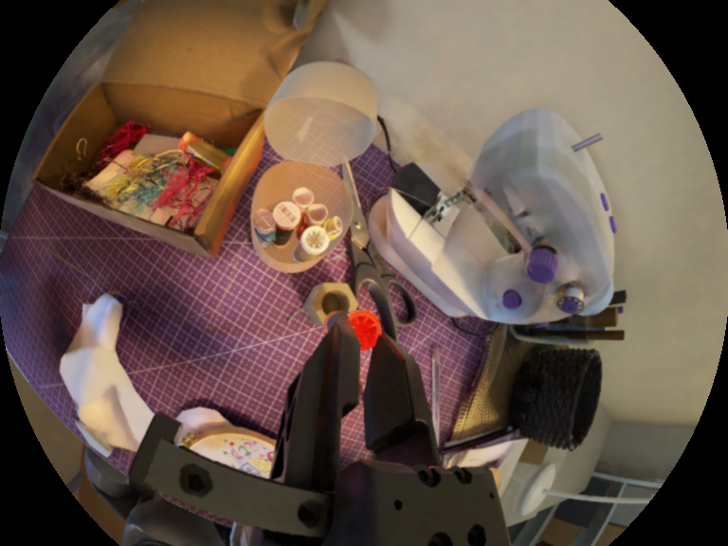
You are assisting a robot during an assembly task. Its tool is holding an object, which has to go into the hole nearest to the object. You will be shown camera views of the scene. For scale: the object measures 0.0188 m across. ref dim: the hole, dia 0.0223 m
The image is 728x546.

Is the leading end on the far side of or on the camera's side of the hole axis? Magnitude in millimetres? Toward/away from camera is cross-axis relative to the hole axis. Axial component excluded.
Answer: Camera's side, 6 mm
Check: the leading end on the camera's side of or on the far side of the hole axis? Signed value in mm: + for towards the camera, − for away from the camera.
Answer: 6
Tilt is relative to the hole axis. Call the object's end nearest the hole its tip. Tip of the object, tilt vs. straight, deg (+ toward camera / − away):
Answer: -6°
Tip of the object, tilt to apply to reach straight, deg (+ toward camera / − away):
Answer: 6°
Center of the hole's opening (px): (335, 304)
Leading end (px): (337, 325)
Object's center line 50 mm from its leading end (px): (359, 329)
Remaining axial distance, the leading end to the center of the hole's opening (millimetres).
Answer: Can't tell exactly at this size: probably 19 to 39 mm. A closer look would help.
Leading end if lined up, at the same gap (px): (345, 303)
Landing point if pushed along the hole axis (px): (328, 323)
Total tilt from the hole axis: 6°
